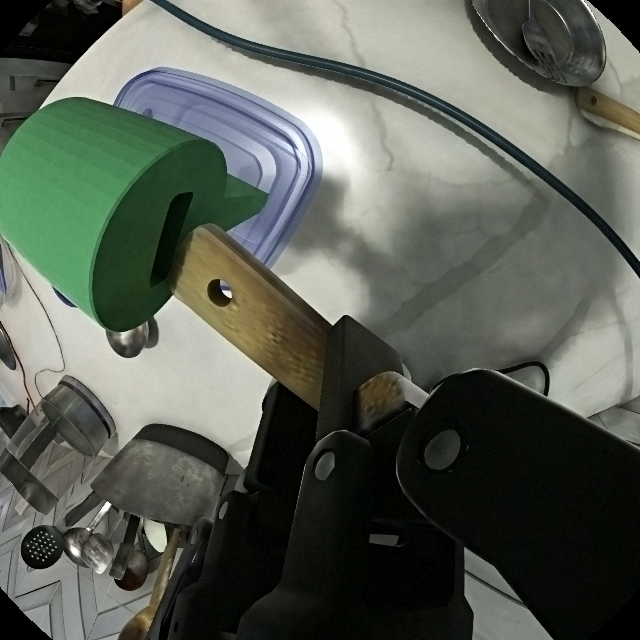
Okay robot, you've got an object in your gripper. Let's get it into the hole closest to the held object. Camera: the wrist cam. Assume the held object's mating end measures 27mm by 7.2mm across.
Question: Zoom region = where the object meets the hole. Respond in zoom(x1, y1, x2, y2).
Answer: zoom(100, 160, 380, 440)
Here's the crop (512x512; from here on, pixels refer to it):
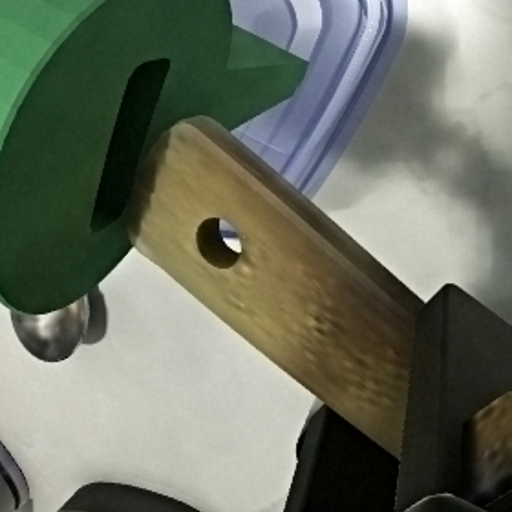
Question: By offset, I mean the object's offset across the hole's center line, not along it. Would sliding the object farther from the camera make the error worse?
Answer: Yes
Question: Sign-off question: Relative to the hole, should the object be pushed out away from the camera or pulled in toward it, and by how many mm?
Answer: In toward the camera, 6.1 mm
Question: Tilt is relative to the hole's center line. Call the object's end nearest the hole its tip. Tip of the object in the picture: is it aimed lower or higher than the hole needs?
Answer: higher
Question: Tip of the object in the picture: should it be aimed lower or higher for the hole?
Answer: lower
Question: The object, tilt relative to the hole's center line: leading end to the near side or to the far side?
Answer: Far side
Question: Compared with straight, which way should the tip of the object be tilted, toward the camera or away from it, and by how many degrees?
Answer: Toward the camera, 2°
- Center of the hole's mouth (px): [126, 149]
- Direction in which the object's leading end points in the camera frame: [-0.77, -0.64, -0.08]
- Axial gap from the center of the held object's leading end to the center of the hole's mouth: 2.3 mm
